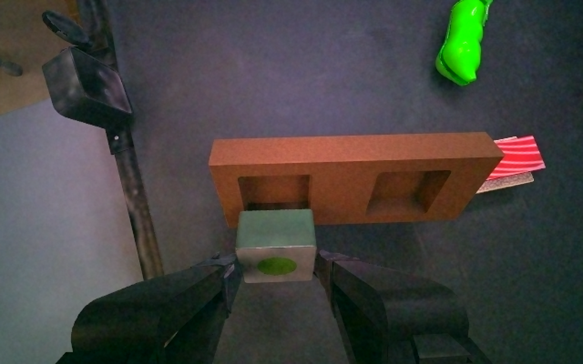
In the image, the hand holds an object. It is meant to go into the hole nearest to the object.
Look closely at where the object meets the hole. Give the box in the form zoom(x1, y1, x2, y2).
zoom(160, 110, 330, 280)
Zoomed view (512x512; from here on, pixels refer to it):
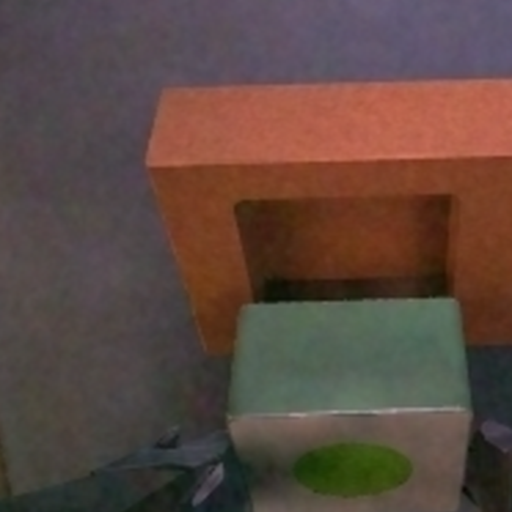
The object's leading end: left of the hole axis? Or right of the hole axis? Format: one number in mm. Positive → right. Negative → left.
0
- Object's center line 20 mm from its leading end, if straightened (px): (354, 463)
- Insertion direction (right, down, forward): [-0.04, -0.74, 0.68]
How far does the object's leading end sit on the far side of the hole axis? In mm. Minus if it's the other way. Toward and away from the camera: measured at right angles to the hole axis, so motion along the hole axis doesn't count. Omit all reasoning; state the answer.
+11
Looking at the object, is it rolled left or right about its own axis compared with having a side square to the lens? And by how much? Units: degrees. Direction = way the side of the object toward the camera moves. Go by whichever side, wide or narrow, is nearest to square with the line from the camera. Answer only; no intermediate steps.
Left, 2.0°
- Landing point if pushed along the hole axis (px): (353, 303)
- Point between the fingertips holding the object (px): (354, 437)
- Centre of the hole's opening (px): (352, 268)
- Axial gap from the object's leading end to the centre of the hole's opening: 13 mm
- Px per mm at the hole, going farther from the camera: 3.4
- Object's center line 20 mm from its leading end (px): (353, 462)
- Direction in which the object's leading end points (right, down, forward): [-0.04, -0.73, 0.68]
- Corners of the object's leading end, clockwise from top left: (236, 302), (460, 295), (449, 409), (263, 415)
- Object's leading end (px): (353, 360)
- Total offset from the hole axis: 11 mm
